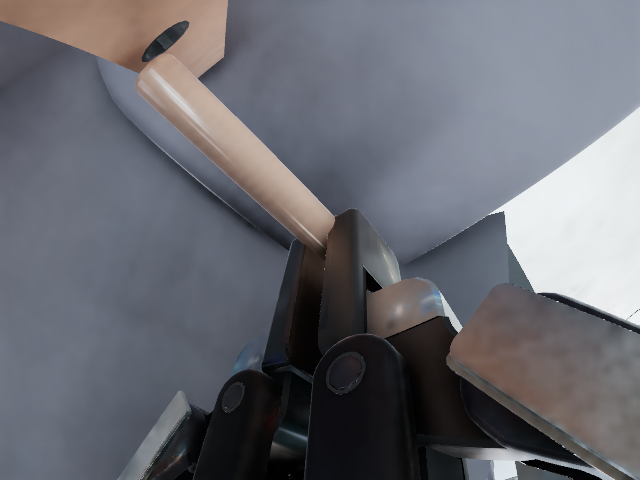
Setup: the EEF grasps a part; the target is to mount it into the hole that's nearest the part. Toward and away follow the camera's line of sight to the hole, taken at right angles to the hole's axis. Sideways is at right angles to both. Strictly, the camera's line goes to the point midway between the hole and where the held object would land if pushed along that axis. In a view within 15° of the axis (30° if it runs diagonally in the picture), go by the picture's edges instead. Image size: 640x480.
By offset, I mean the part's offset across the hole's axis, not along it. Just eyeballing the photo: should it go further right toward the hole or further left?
It should go further right.

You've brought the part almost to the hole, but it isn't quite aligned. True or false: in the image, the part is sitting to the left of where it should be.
True

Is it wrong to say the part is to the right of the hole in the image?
Yes

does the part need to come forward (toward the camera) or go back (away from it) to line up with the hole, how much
back, 8 mm

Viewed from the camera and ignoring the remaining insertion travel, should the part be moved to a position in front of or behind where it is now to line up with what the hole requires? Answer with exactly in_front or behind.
behind

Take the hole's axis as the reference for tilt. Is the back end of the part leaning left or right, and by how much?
Right, 5°

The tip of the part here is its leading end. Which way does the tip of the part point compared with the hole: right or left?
Left
